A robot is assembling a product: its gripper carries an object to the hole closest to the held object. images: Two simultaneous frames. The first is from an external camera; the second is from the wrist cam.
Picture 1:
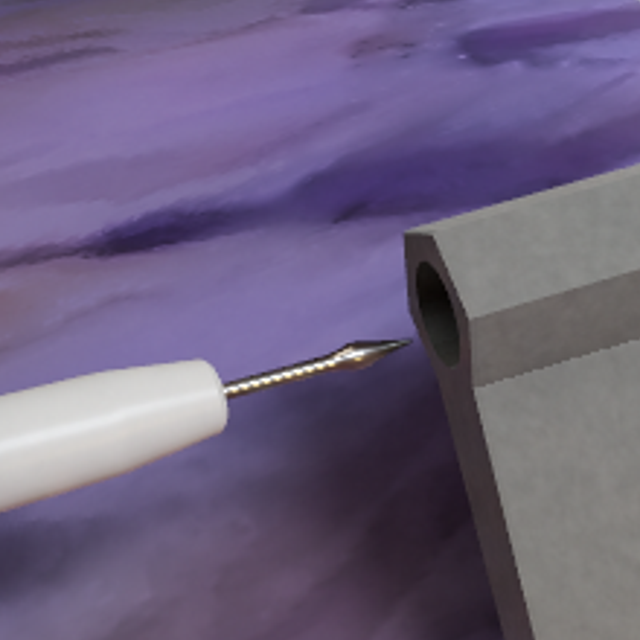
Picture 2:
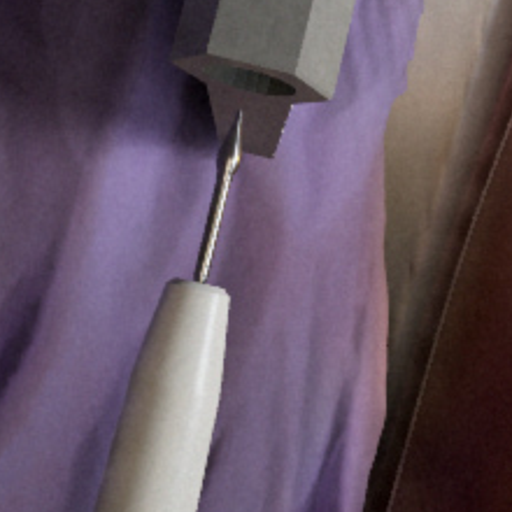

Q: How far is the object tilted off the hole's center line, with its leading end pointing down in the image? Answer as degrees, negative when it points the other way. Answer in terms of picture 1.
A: 1

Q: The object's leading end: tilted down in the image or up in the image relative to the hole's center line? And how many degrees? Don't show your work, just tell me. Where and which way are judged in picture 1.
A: Down, 1°

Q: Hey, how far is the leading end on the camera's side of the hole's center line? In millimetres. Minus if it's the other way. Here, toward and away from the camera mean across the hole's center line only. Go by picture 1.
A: -0.5

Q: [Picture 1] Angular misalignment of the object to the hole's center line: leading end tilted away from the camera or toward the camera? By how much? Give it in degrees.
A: Away, 1°
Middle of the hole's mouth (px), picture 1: (437, 314)
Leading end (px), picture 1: (411, 340)
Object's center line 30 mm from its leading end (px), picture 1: (108, 424)
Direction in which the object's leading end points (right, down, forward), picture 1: [0.92, -0.26, 0.28]
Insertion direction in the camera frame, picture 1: [0.92, -0.28, 0.26]
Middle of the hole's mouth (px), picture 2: (249, 81)
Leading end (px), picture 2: (240, 109)
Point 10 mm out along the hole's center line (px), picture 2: (227, 169)
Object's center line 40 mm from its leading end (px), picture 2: (152, 485)
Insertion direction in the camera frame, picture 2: [0.24, -0.95, 0.20]
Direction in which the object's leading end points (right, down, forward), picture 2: [0.22, -0.95, 0.22]
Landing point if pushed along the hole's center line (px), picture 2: (246, 83)
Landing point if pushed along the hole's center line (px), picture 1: (441, 331)

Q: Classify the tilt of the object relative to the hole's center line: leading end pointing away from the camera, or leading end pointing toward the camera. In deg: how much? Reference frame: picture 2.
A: Away, 1°
